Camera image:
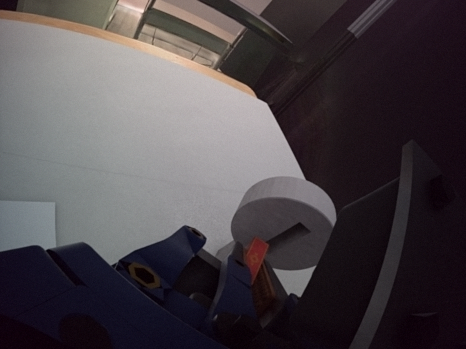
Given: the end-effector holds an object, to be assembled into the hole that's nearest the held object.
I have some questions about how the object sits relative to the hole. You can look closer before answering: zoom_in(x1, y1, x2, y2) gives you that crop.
zoom_in(190, 160, 350, 320)
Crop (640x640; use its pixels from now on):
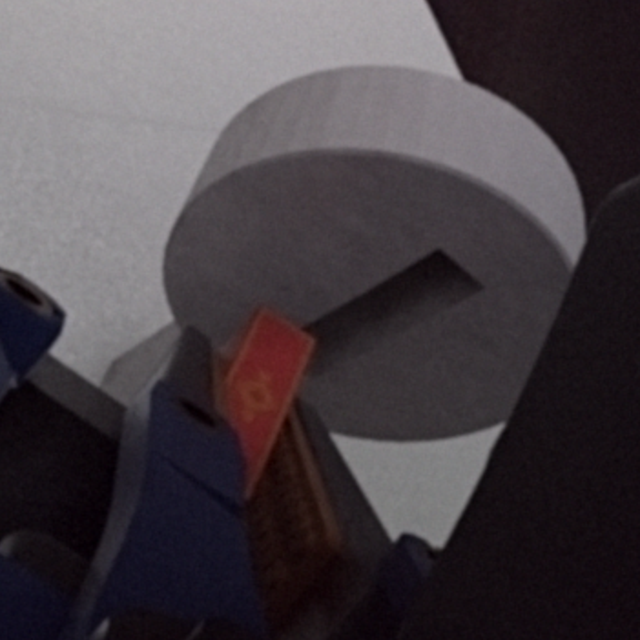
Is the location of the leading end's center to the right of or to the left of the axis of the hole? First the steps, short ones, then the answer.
Leading end at [225, 387], hole at [366, 322]
Gap along the axis ≈ 17.0 mm
Pushed straight in, it lands at [252, 315]
Its miss has a component of 111.7 px to the left
Scale that way ≈ 5.6 px/mm
Offset = 111.7 / 5.6 = 19.9 mm
Final answer: Left
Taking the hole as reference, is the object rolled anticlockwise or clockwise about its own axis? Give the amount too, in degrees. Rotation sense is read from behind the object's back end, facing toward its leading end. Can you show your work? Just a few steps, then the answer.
Across its leading end, its midline runs from [199, 370] to [250, 403]
Matched to the hole, that would run from [202, 368] to [246, 405]
So it's rolled about 12° anticlockwise
Final answer: Anticlockwise, 12 degrees
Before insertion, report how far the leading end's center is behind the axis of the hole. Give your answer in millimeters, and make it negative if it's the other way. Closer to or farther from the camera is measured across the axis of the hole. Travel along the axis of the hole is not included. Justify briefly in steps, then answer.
Leading end at [225, 387], hole at [366, 322]
Gap along the axis ≈ 17.0 mm
Pushed straight in, it lands at [252, 315]
Its miss has a component of 24.9 px away from the viewer
Scale that way ≈ 3.59 px/mm
Offset = 24.9 / 3.59 = 6.9 mm
Final answer: 6.9
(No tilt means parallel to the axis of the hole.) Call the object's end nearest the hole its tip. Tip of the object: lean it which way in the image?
Left
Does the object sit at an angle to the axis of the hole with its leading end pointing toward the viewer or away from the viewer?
Away
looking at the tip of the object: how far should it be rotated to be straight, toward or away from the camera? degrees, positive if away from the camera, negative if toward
-5°
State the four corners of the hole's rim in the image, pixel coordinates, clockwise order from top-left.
[262, 349], [439, 247], [486, 287], [306, 381]
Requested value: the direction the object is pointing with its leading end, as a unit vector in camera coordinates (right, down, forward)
[0.38, -0.43, 0.82]
